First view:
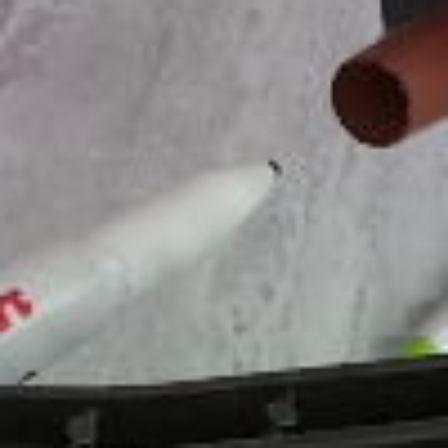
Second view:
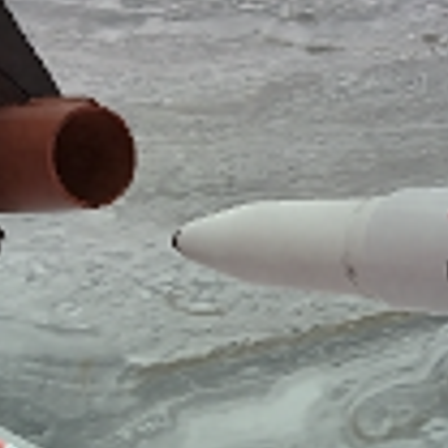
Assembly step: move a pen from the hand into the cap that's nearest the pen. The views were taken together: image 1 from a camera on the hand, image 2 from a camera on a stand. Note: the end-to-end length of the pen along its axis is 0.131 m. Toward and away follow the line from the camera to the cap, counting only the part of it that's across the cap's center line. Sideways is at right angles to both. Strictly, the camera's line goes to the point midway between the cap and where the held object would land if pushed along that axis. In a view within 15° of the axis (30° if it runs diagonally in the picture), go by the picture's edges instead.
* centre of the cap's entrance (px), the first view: [370, 102]
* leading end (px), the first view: [277, 166]
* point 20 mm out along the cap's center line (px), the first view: [256, 168]
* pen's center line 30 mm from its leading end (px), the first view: [87, 280]
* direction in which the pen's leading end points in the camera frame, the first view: [0.66, -0.39, 0.64]
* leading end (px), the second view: [176, 240]
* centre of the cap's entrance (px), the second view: [93, 156]
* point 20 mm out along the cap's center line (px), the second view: [213, 150]
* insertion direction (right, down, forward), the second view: [-0.56, 0.05, 0.82]
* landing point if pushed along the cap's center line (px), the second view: [133, 239]
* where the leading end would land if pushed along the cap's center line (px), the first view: [316, 143]

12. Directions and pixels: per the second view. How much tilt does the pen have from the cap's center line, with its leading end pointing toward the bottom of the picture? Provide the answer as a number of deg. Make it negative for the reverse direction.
0

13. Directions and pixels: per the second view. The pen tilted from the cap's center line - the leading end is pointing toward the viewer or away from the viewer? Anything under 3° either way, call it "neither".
neither

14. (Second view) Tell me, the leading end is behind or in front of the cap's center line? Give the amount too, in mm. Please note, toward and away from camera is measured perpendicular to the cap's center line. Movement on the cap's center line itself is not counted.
behind, 4.8 mm
